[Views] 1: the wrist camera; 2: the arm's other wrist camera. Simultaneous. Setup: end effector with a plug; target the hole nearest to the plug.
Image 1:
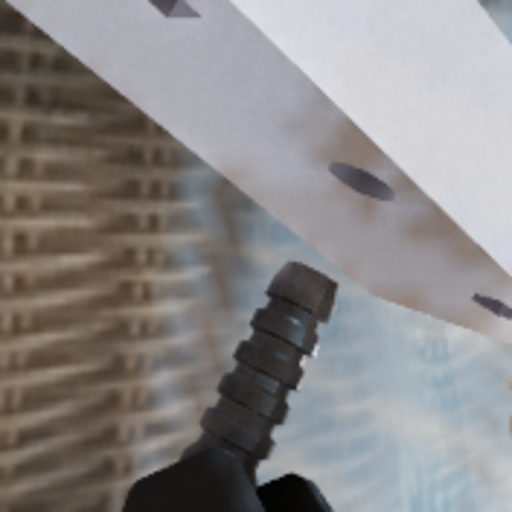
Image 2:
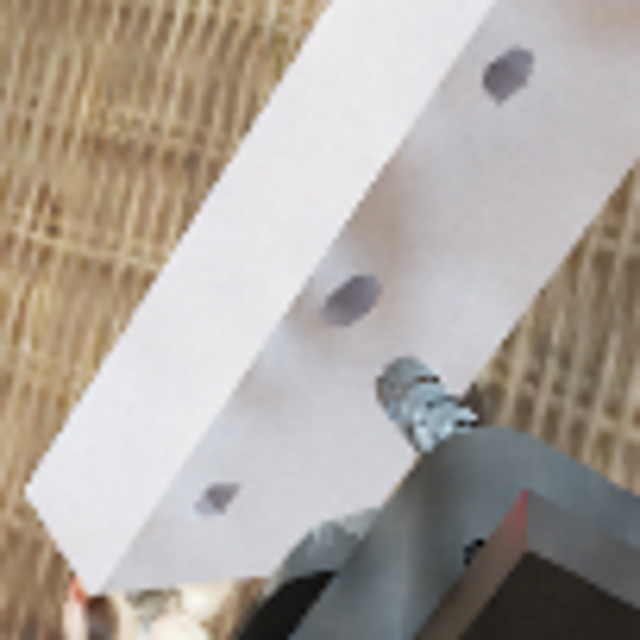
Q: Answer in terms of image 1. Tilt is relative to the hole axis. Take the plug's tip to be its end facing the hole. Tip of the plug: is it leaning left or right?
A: Left.
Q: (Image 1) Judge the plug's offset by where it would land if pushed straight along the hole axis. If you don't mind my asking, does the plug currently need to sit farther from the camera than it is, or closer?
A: farther
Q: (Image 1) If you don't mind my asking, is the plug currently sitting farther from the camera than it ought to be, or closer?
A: closer
